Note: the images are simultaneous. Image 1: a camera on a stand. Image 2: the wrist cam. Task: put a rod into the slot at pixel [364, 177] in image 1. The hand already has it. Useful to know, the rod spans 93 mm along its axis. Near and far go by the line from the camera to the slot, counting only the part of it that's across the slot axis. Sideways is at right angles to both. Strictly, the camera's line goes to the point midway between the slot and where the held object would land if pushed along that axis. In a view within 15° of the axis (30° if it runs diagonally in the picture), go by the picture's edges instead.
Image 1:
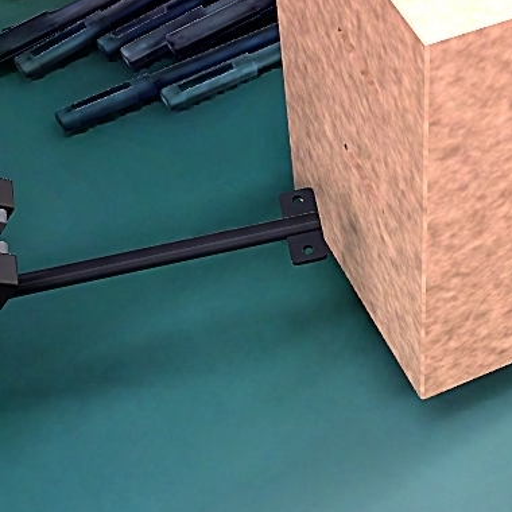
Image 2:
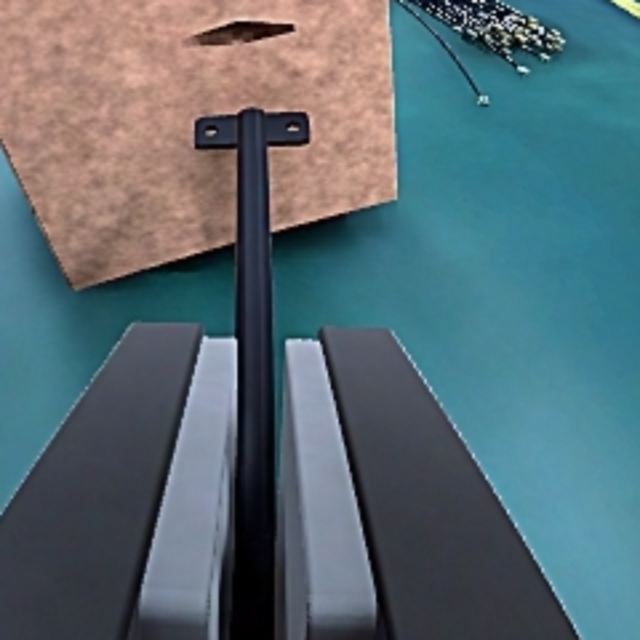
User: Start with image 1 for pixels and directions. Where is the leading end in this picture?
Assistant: (320, 221)
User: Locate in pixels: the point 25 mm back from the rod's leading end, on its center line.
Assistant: (198, 247)
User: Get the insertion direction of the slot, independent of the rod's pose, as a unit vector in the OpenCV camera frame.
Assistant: [0.87, -0.34, 0.36]
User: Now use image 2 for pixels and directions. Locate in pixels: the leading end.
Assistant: (251, 114)
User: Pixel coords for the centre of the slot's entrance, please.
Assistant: (237, 33)
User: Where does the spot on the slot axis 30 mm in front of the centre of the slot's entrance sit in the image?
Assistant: (291, 120)
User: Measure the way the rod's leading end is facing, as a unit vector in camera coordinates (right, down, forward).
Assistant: [0.03, -0.87, 0.49]
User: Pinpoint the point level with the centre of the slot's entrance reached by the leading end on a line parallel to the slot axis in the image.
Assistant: (238, 89)
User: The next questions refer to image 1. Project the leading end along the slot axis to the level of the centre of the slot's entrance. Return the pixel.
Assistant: (361, 206)
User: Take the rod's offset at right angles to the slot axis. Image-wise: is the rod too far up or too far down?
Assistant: Too far down
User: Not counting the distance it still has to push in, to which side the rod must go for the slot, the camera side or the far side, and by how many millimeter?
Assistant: To the camera side, 9.3 mm.
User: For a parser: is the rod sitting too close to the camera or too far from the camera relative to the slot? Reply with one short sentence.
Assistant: It is too far from the camera.
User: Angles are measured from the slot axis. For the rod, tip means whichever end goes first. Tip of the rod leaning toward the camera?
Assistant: Yes
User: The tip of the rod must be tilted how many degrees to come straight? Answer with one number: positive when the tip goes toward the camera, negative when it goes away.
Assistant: -14°
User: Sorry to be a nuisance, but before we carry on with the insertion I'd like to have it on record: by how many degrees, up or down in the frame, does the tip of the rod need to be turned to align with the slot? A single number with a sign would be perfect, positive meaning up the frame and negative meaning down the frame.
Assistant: +7°
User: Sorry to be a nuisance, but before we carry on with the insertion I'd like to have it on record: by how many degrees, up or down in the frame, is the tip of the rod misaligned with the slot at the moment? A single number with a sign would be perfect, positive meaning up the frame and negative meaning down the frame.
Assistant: -7°
